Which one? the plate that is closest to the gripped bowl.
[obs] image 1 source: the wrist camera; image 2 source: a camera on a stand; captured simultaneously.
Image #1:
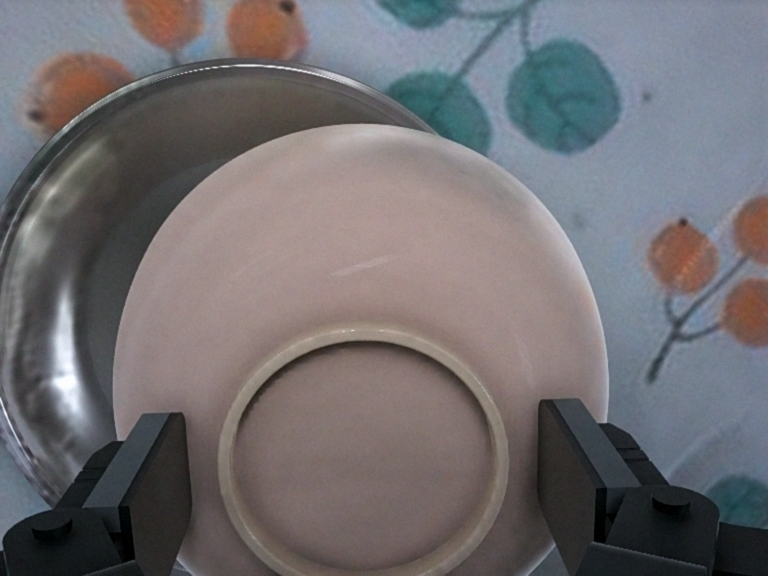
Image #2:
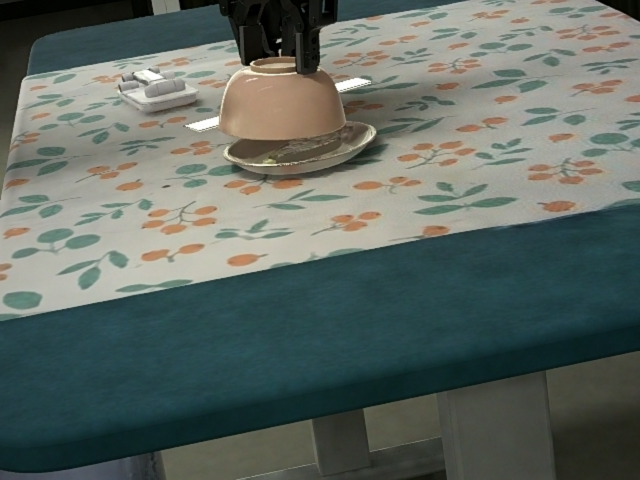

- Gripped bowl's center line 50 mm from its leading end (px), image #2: (279, 72)
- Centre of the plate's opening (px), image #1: (255, 336)
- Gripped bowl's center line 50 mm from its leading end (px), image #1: (363, 448)

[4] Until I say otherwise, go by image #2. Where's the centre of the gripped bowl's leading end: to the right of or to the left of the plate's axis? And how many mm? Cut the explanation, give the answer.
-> Left, 14 mm

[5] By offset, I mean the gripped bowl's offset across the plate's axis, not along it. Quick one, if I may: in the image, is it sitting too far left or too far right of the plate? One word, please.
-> left
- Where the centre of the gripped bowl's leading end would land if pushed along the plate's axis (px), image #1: (359, 354)
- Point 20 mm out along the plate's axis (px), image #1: (249, 353)
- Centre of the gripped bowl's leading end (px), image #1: (362, 365)

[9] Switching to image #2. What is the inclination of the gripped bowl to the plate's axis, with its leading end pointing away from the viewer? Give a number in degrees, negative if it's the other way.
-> -1
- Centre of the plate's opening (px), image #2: (299, 141)
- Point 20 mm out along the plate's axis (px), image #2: (296, 120)

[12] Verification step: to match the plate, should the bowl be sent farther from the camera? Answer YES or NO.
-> NO

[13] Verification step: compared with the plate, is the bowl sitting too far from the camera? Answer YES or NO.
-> YES
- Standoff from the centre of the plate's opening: 12 mm
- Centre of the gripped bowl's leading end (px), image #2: (282, 124)
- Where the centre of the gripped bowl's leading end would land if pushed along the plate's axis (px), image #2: (283, 137)

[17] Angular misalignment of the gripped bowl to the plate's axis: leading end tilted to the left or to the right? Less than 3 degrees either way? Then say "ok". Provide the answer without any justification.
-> Left

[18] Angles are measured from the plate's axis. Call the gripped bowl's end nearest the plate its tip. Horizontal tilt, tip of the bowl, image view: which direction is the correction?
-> Right

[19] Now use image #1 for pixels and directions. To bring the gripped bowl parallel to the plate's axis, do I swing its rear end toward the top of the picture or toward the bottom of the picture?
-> Up

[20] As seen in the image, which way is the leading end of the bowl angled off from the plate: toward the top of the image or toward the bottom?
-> top
